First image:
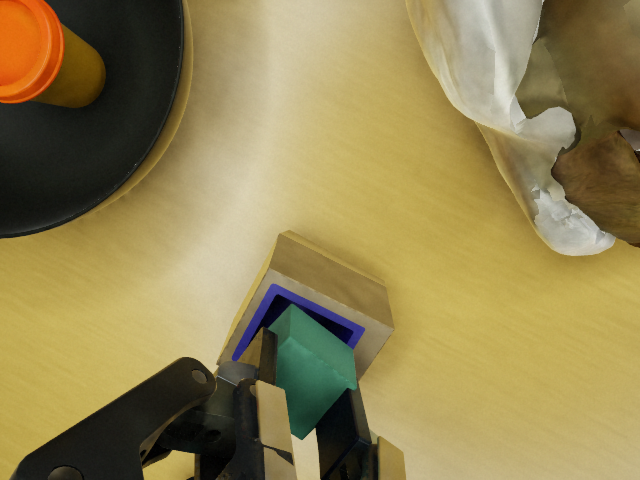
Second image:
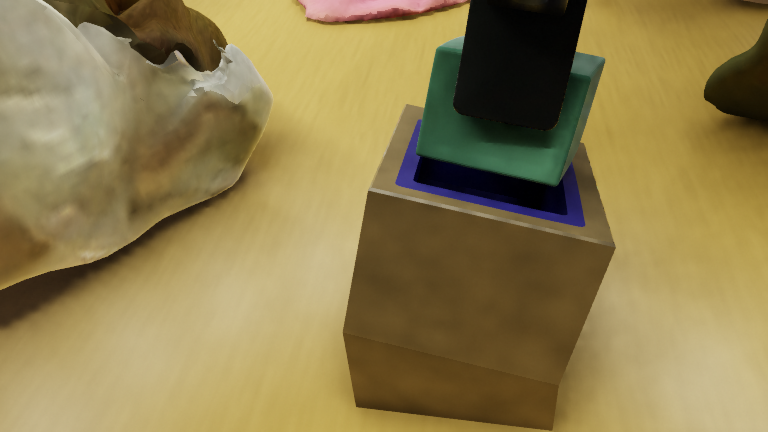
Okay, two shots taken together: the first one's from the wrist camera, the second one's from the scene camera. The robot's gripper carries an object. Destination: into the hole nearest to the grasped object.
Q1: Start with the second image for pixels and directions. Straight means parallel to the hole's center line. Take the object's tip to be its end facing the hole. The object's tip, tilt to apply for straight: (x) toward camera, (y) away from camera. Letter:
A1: y

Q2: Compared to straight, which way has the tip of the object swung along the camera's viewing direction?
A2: Toward the camera

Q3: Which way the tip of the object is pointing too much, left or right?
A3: It points too much to the right.

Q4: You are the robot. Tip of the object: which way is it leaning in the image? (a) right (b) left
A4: a

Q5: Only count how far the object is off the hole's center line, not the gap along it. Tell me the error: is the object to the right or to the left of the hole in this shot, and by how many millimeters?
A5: To the right, 1.2 millimeters

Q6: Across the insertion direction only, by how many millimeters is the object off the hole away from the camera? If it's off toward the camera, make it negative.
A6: +1.3 mm

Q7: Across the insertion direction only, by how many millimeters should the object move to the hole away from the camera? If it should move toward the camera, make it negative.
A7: -1.3 mm
